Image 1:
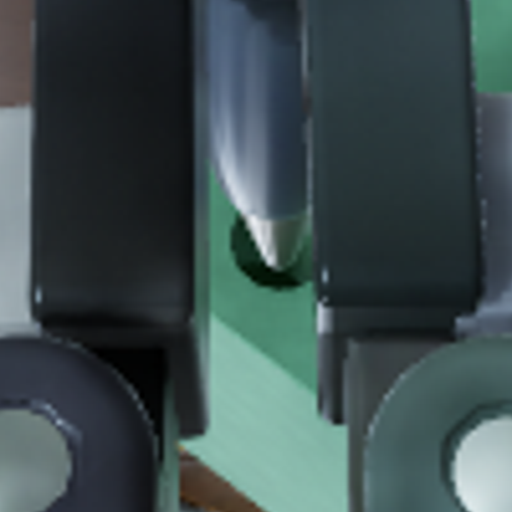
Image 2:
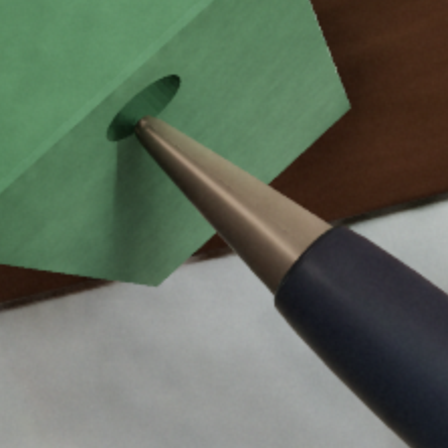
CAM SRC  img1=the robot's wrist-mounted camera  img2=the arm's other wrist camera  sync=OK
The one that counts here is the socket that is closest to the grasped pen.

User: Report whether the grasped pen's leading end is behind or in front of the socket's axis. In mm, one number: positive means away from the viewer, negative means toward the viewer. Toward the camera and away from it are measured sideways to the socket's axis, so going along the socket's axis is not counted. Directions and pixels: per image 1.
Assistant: -1.6

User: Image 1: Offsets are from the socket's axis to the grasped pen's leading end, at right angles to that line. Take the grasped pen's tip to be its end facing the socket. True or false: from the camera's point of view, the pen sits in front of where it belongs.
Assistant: True
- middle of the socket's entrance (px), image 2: (143, 108)
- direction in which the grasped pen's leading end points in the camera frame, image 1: [0.10, 0.41, 0.90]
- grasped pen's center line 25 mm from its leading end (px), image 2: (389, 340)
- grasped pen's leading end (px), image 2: (138, 121)
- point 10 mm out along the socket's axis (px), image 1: (294, 196)
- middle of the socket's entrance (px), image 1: (280, 242)
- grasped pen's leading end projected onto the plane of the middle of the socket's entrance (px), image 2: (130, 112)
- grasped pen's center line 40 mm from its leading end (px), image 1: (280, 21)
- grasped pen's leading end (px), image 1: (279, 259)
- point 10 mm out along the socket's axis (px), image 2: (231, 202)

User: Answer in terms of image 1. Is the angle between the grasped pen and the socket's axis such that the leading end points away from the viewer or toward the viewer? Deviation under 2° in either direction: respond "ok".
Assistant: ok
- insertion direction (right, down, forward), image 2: [-0.69, -0.72, 0.11]
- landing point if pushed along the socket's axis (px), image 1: (278, 263)

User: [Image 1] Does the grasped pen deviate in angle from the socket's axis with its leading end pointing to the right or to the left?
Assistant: right

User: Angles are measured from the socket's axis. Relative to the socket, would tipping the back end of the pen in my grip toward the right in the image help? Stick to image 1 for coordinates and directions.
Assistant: Yes

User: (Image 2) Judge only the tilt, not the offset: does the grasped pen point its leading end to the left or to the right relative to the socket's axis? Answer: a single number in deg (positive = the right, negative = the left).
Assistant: -6

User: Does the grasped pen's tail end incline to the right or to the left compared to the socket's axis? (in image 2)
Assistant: right
